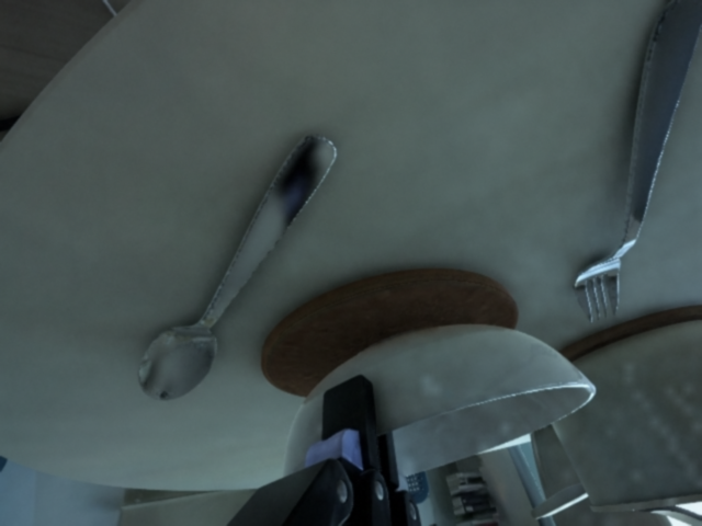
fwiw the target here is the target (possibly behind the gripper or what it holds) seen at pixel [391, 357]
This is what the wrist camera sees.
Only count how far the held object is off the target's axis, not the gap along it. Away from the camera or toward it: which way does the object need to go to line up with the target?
away
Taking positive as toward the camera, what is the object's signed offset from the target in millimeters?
+9.7 mm
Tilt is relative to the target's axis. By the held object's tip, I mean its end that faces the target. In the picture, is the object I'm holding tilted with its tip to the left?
Yes
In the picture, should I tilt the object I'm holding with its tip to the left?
No
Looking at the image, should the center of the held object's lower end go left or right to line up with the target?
left
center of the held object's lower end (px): [405, 360]
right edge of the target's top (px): [517, 326]
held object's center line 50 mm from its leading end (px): [433, 438]
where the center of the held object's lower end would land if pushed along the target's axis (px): [402, 349]
